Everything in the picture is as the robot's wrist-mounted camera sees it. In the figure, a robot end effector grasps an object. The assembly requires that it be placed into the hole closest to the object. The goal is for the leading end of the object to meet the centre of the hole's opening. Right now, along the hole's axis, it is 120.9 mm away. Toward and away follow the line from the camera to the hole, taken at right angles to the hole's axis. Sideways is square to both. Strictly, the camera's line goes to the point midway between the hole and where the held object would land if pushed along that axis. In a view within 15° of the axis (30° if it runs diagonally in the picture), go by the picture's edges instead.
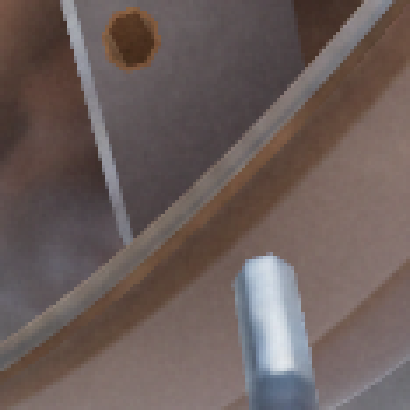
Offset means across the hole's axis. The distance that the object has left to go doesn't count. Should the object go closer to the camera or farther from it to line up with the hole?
Farther
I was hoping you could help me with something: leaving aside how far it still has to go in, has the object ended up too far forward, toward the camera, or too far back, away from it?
forward
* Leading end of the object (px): [265, 286]
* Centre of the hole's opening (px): [131, 39]
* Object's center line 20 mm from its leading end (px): [277, 363]
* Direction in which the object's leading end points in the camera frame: [-0.07, -0.55, 0.83]
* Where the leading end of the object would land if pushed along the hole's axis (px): [118, 21]
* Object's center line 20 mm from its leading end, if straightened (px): [305, 357]
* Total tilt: 9°
